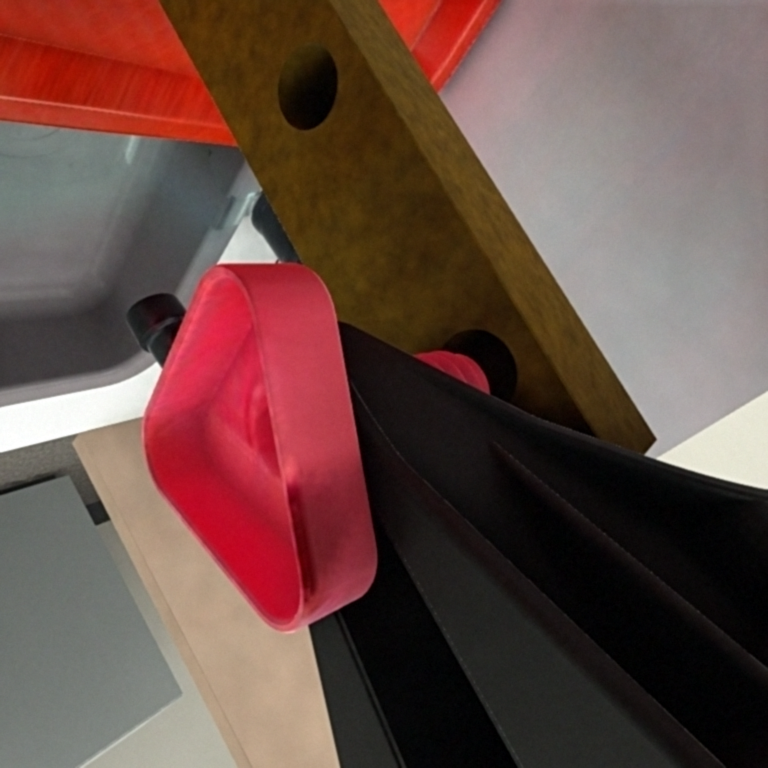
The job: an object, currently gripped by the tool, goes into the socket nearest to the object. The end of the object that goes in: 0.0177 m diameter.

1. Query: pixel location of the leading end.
(462, 390)

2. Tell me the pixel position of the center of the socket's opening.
(475, 373)

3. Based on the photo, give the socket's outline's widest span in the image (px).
89

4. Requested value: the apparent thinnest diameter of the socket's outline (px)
79

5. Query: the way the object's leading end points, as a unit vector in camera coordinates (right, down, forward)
[0.72, -0.15, 0.68]

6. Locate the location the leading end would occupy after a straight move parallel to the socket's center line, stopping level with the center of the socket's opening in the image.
(469, 388)

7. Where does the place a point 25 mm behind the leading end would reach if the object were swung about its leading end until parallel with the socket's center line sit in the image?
(393, 416)

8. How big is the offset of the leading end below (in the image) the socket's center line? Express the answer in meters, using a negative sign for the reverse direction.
0.002

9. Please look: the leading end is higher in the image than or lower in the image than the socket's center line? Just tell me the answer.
lower

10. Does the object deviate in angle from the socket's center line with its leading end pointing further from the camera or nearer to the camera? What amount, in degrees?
10° nearer

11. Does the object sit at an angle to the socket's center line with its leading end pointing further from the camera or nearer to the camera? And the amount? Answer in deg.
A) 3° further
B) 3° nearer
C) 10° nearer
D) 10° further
C

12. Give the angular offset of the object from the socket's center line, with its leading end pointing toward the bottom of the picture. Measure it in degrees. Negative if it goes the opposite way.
4

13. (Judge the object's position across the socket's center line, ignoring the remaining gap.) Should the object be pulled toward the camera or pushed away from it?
pulled

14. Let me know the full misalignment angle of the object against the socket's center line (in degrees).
11
